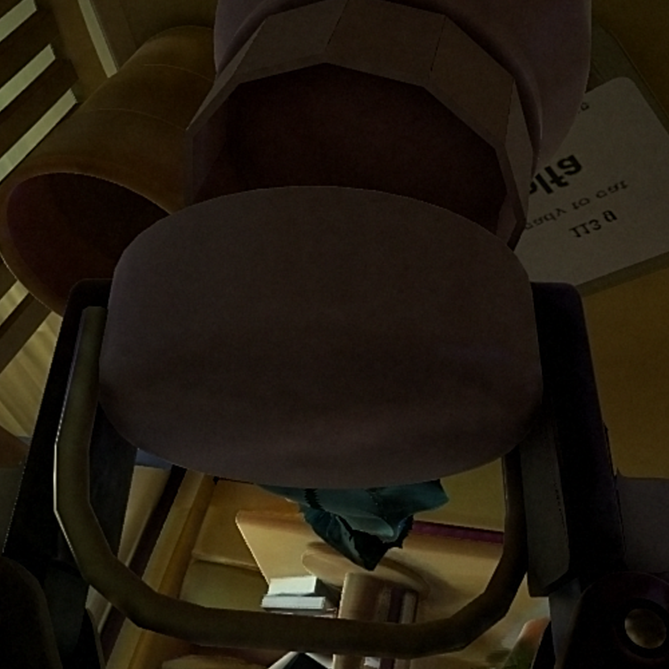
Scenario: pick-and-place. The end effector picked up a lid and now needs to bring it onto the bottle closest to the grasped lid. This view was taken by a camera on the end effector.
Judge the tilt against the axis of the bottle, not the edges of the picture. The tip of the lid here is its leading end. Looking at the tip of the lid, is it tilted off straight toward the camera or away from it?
Toward

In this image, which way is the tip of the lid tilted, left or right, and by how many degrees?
Left, 14 degrees

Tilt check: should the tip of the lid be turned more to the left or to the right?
right

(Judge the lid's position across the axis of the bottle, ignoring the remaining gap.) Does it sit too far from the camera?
Yes.

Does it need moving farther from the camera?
No.

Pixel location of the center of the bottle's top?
[345, 211]

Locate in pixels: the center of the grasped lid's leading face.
[321, 305]

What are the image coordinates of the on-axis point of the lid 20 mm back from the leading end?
[317, 438]

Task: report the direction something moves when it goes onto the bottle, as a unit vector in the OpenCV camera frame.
[0.24, -0.69, 0.68]

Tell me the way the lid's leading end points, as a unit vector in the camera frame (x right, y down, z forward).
[0.03, -0.86, 0.51]

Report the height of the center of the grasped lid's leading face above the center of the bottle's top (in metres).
0.0137 m

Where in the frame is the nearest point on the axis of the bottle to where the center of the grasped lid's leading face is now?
[324, 274]

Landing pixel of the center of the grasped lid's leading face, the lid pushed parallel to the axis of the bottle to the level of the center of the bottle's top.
[342, 243]

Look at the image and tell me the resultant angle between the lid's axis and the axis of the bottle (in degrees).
18°
